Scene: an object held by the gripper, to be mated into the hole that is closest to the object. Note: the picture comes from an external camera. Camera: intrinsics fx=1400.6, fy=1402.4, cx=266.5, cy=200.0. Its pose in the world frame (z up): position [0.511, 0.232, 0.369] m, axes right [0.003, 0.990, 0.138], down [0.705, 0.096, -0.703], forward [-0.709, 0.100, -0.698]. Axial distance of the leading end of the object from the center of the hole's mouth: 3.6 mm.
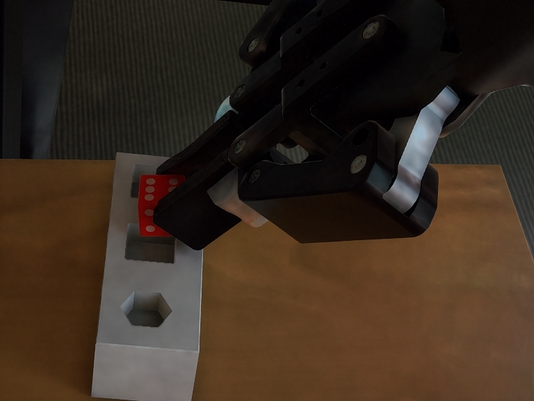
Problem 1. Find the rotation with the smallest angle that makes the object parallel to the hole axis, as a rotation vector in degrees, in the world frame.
[-7, 0, 0]

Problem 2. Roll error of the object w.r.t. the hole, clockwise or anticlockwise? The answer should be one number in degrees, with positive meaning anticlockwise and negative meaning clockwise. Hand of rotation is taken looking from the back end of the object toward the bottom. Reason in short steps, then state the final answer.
Across its bottom, its midline runs from [141, 221] to [185, 221]
Matched to the hole, that would run from [141, 221] to [185, 221]
So it's rolled about 0°
=> 0

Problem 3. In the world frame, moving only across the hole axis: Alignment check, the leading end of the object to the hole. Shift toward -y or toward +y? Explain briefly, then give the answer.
Move to the right ≈ -3.1 mm, along [0.03, 1.00, 0.00]
Move away from the viewer ≈ -7.1 mm, along [-1.00, 0.03, 0.00]
y: -3.1 × 1.0 + -7.1 × 0.03 = -3.3 mm
=> -y

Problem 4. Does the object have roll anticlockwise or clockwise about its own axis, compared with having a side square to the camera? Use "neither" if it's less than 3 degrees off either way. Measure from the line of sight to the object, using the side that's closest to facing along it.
Clockwise

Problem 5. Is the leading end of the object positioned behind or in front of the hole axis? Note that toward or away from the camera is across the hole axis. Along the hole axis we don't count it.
Behind

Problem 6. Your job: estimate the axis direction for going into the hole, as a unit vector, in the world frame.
[0.00, 0.00, -1.00]

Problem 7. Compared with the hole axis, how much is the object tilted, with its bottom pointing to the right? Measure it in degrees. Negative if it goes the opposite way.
7
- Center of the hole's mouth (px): [151, 243]
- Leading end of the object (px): [163, 221]
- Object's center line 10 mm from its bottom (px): [162, 200]
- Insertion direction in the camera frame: [-0.14, 0.70, 0.70]
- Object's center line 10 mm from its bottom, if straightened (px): [165, 200]
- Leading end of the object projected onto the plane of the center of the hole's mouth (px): [162, 228]
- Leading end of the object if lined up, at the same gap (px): [152, 235]
